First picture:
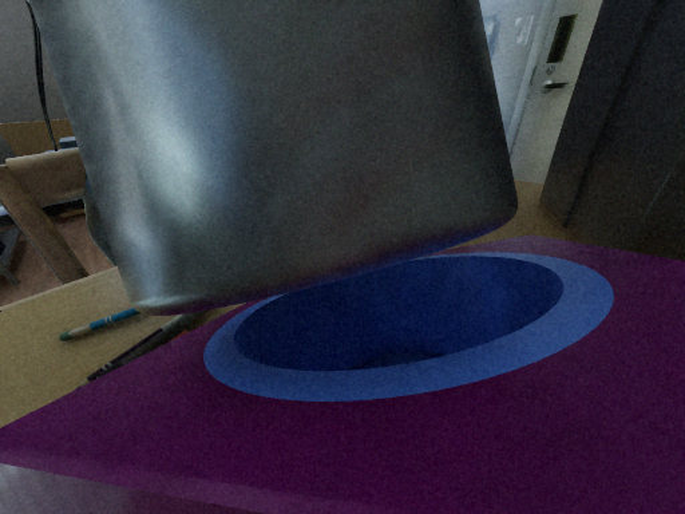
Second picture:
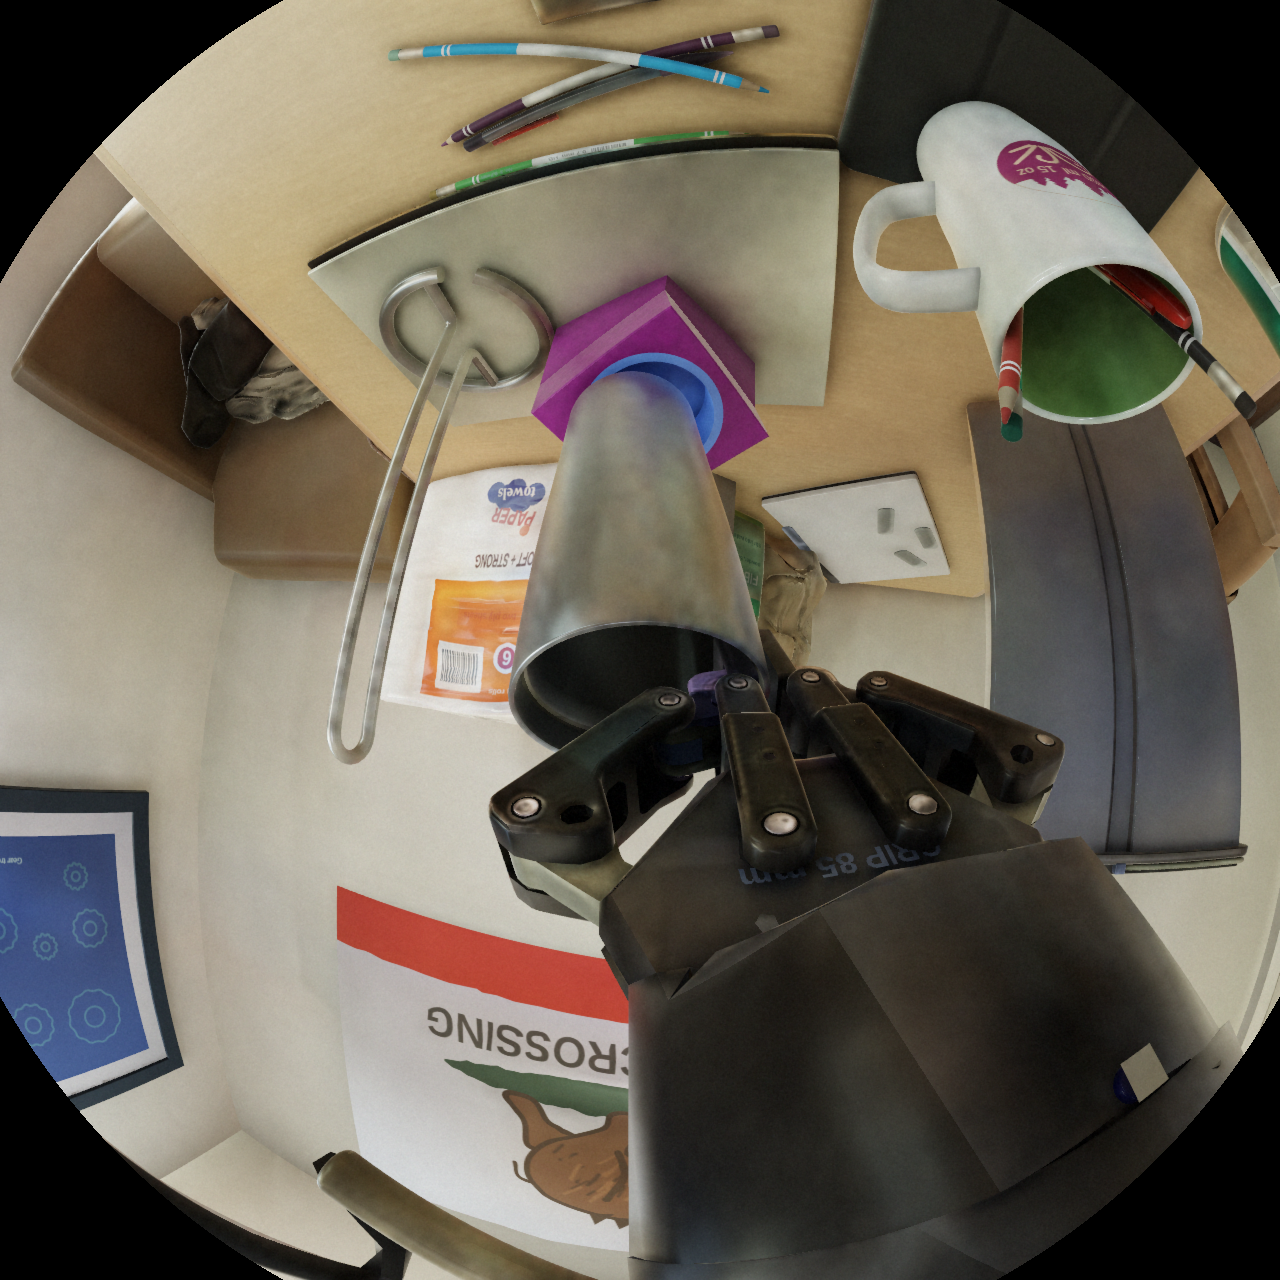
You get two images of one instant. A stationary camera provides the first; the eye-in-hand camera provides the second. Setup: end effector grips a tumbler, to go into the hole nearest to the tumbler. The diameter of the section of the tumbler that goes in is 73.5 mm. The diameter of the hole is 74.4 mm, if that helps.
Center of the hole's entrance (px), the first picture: (379, 288)
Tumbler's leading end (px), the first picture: (332, 259)
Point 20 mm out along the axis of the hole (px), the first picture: (364, 215)
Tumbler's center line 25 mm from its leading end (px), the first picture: (305, 153)
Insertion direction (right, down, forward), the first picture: [0.22, 0.97, 0.10]
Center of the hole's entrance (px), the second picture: (652, 418)
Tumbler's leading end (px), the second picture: (631, 428)
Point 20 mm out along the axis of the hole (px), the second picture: (654, 433)
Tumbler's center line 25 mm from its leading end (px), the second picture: (632, 447)
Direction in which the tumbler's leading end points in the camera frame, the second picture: [-0.03, -0.76, 0.65]
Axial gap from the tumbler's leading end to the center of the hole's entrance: 11.4 mm
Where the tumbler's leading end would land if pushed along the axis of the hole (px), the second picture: (631, 419)
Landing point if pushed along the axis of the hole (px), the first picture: (342, 305)
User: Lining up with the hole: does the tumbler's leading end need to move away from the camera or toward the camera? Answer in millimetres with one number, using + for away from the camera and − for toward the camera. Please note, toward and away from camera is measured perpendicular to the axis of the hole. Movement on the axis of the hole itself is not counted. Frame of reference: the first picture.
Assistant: +8.0
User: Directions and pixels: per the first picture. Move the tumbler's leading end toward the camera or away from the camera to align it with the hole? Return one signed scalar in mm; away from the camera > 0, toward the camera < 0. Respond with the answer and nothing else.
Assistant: +8.0
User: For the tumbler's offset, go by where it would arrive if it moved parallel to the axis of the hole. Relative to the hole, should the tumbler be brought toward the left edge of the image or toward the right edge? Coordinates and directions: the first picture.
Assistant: It should be brought toward the right edge.
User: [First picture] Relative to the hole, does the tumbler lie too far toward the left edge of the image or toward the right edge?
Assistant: It lies too far toward the left edge.
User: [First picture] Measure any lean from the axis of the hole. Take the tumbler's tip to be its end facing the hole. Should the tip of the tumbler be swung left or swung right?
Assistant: It should be swung left.
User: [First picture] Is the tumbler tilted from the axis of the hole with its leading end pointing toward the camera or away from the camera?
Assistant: Toward
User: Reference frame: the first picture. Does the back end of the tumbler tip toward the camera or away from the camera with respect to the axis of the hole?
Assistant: Away
